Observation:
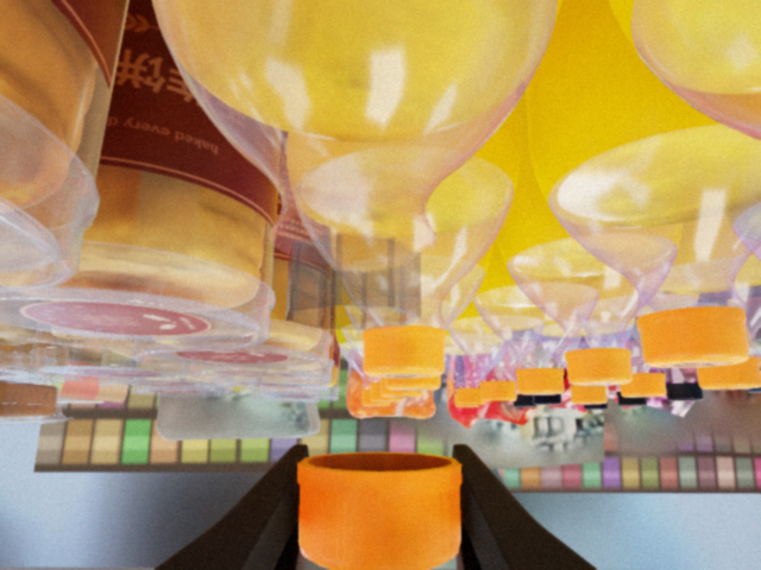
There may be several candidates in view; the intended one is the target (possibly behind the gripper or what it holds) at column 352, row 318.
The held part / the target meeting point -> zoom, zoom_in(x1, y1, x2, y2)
zoom_in(170, 130, 610, 570)
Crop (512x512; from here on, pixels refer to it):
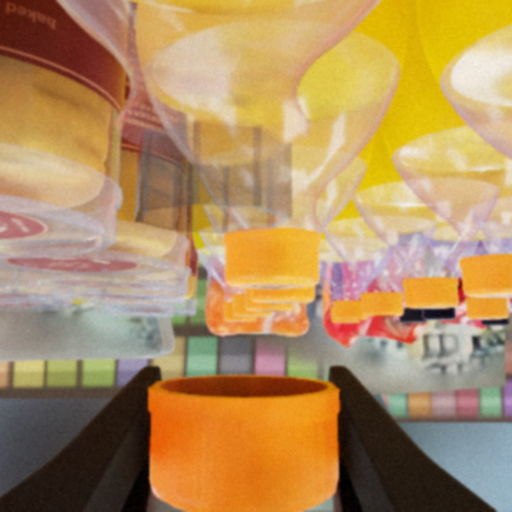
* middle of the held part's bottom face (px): (244, 385)
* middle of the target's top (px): (212, 219)
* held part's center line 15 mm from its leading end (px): (243, 482)
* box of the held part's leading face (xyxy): [148, 375, 340, 399]
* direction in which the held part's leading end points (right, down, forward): [0.00, -0.98, 0.20]
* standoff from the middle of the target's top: 26 mm
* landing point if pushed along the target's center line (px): (245, 229)
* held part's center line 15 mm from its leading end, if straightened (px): (243, 483)
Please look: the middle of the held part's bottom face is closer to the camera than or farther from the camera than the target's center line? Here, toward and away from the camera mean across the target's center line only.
farther
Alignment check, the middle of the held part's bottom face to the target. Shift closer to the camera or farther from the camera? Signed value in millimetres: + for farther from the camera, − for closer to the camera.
-8
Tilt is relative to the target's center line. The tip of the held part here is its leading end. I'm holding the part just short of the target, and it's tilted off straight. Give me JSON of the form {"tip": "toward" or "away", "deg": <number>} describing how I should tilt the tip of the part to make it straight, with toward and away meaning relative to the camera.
{"tip": "away", "deg": 3}
